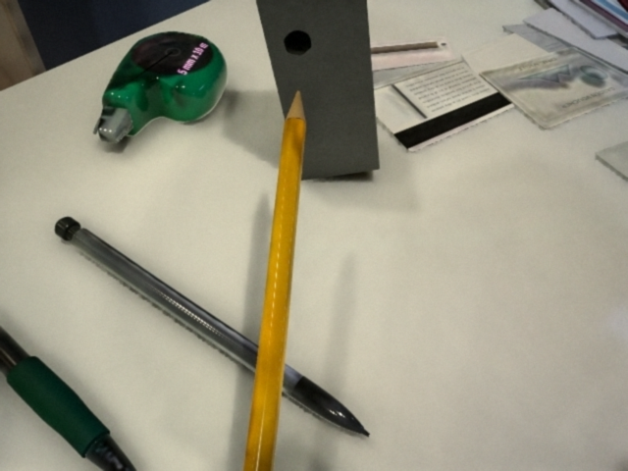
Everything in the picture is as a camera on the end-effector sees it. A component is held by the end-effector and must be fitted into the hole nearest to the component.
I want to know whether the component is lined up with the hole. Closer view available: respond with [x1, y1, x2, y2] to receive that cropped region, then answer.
[180, 20, 390, 230]
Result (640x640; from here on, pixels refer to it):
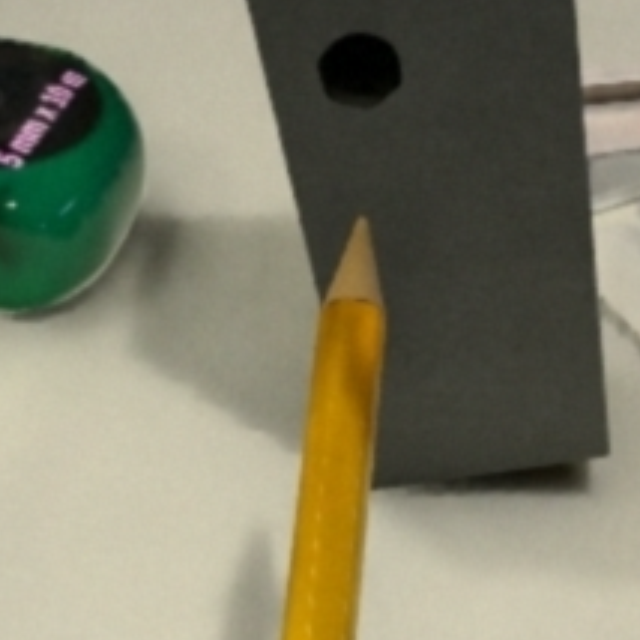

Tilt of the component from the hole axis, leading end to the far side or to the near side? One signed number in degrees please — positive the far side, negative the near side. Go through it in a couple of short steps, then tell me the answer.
If it were straight, the component would be seen about 35° from end-on
It's seen about 49° from end-on
Its tail end leans 49 - 35 = 14° to the far side, so its leading end points to the near side
So: -14

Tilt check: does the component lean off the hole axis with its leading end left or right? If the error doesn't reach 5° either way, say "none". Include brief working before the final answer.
Leading end at [362, 218]
30 mm back along its center line: [339, 442]
If it were straight, that would be at [372, 397]
The difference has a component of 36.2 px left
At about 9.82 px/mm, that's 36.2 / 9.82 = 3.7 mm
Its tail end leans asin(3.7 / 30) = 7° that way, so its leading end points right
So: right

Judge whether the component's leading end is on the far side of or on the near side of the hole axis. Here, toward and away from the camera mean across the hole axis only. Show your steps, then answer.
Leading end at [362, 218], hole at [359, 72]
Gap along the axis ≈ 27.1 mm
Pushed straight in, it lands at [355, 85]
Its miss has a component of 13.6 px to the far side
Scale that way ≈ 7.48 px/mm
Offset = 13.6 / 7.48 = 1.8 mm
So: far side
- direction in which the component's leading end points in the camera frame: [0.07, -0.89, 0.45]
